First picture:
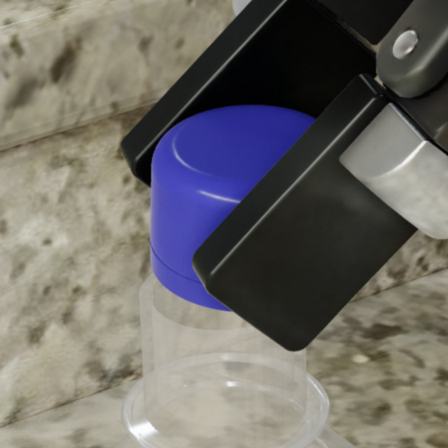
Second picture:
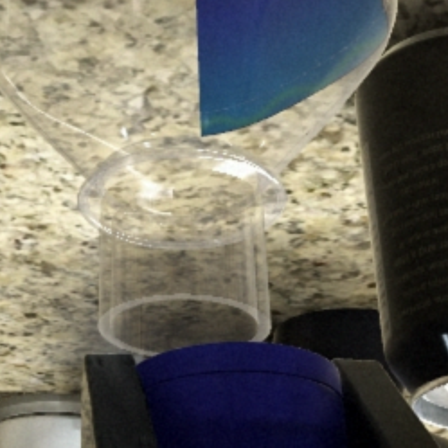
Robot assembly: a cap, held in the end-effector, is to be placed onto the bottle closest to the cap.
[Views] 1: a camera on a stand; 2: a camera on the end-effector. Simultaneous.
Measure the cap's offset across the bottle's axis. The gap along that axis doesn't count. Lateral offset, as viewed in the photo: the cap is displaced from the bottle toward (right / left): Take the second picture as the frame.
Right

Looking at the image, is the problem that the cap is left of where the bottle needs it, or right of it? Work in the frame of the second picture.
It's right of it.

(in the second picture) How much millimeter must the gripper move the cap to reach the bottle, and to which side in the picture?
6.4 mm to the left

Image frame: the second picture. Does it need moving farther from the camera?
Yes.

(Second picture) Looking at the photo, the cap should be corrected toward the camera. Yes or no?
No

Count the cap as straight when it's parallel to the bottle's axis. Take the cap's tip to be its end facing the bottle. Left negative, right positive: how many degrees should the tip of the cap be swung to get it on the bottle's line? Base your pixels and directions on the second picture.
1.9°
